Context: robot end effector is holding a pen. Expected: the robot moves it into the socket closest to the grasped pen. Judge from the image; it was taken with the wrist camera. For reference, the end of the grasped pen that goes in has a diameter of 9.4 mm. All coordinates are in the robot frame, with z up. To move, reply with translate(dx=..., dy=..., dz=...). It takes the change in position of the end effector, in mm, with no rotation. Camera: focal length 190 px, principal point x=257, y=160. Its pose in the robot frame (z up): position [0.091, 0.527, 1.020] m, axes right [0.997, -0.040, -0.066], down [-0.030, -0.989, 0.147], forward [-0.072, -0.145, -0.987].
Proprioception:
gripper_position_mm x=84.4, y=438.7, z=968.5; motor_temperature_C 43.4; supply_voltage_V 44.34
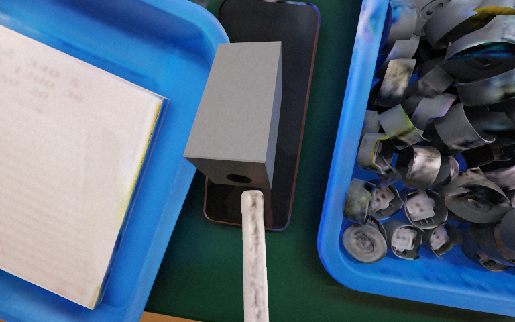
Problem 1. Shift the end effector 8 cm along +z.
translate(dx=0.0, dy=0.0, dz=80.0)
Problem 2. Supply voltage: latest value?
44.34 V
